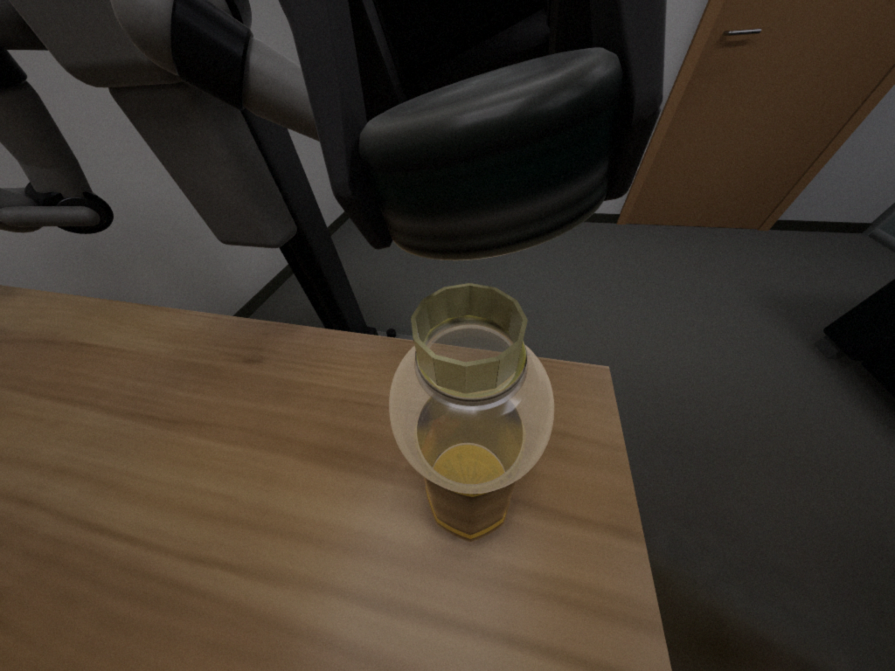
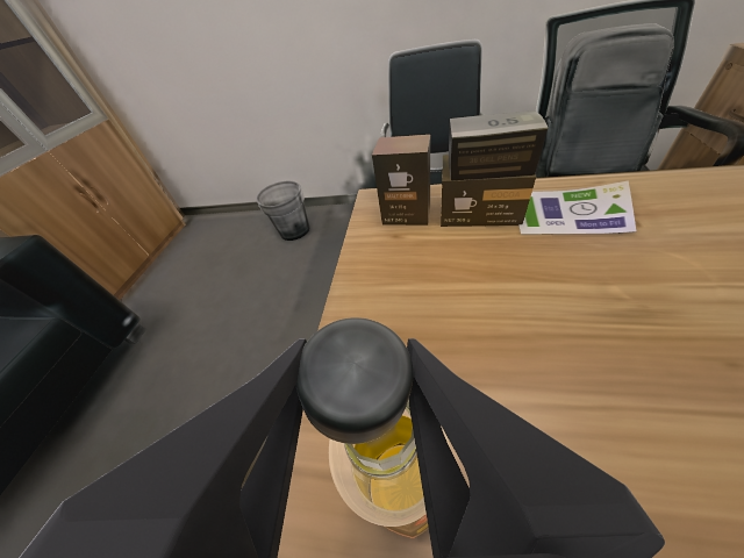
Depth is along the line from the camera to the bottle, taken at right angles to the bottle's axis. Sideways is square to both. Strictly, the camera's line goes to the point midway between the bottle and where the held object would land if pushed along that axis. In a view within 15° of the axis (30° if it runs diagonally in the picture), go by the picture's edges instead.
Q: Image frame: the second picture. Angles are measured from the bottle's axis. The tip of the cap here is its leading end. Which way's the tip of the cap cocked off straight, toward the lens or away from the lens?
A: Away
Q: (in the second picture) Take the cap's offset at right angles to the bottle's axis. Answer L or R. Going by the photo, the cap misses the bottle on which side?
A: L
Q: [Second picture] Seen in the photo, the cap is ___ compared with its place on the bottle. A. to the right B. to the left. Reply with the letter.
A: B
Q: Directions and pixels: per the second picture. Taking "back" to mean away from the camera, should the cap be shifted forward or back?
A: forward
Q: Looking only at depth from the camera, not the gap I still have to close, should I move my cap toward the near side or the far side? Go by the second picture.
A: Toward the near side.
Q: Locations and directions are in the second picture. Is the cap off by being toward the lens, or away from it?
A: Away from the lens, 4.2 mm.
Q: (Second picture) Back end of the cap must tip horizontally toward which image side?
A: Left
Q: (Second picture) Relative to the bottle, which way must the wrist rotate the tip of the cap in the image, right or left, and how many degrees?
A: Right, 9 degrees
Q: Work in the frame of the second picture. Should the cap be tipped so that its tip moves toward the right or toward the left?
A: Its tip should move toward the right.
